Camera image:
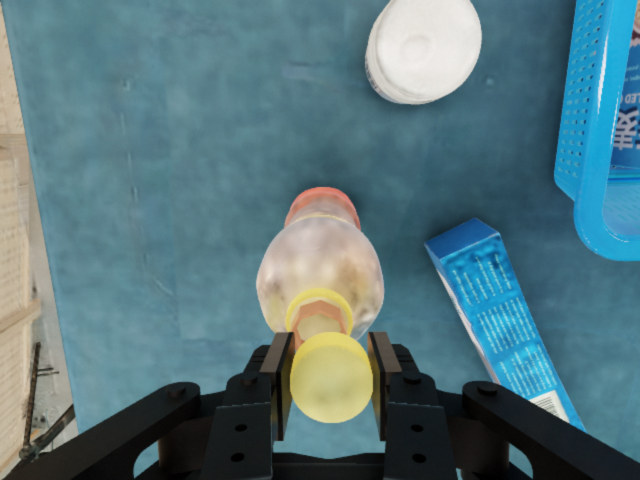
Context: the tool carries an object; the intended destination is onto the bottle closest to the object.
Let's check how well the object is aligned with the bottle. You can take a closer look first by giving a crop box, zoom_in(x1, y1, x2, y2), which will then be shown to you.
zoom_in(250, 270, 420, 440)
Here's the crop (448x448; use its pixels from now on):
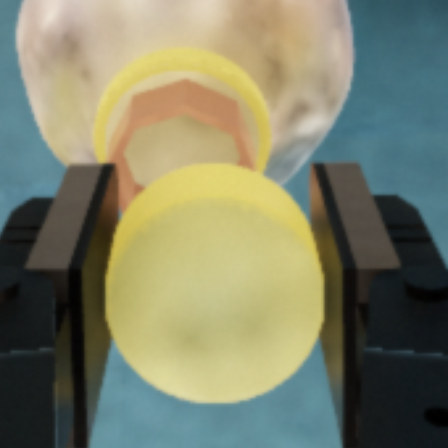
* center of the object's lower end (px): (213, 257)
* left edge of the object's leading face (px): (111, 256)
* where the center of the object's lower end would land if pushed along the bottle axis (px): (212, 199)

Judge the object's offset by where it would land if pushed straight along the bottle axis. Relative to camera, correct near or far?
Near

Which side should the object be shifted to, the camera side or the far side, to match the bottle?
The camera side, 4.3 mm.

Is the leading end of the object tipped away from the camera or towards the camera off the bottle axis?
away

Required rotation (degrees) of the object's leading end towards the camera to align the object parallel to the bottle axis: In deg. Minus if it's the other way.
8

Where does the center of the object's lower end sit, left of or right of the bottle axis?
right
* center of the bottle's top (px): (180, 175)
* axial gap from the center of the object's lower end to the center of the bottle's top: 15.5 mm
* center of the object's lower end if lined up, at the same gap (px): (178, 230)
